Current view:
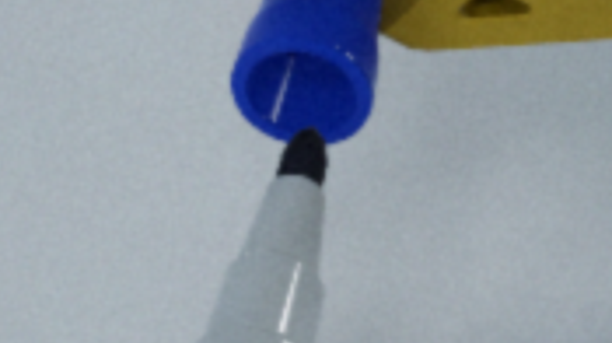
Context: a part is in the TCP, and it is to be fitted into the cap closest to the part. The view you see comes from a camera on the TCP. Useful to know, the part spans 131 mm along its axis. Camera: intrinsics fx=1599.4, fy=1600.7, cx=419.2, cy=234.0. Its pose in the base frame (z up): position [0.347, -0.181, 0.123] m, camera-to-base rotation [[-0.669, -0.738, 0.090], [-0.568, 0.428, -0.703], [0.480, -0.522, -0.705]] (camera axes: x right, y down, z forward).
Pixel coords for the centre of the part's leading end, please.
(311, 130)
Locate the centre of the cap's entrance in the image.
(301, 95)
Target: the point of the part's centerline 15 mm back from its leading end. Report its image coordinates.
(283, 244)
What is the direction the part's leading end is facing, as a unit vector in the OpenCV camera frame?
[0.12, -0.74, 0.66]
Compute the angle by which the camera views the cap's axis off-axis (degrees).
43.4
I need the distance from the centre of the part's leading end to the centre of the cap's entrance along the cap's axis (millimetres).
0.5
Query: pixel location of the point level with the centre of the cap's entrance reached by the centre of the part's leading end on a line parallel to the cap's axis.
(312, 127)
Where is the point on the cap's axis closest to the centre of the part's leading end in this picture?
(300, 99)
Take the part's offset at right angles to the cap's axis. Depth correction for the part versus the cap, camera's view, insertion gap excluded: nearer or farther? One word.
nearer
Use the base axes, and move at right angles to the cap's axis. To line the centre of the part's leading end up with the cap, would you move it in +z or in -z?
+z
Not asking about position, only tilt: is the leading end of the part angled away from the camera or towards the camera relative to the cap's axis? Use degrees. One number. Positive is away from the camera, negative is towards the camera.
-1.0
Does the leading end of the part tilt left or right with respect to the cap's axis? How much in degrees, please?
0.4° right
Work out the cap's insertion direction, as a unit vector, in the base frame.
[0.52, -0.85, -0.04]
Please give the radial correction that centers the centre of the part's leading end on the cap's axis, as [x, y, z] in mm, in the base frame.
[2.4, 1.3, 3.1]
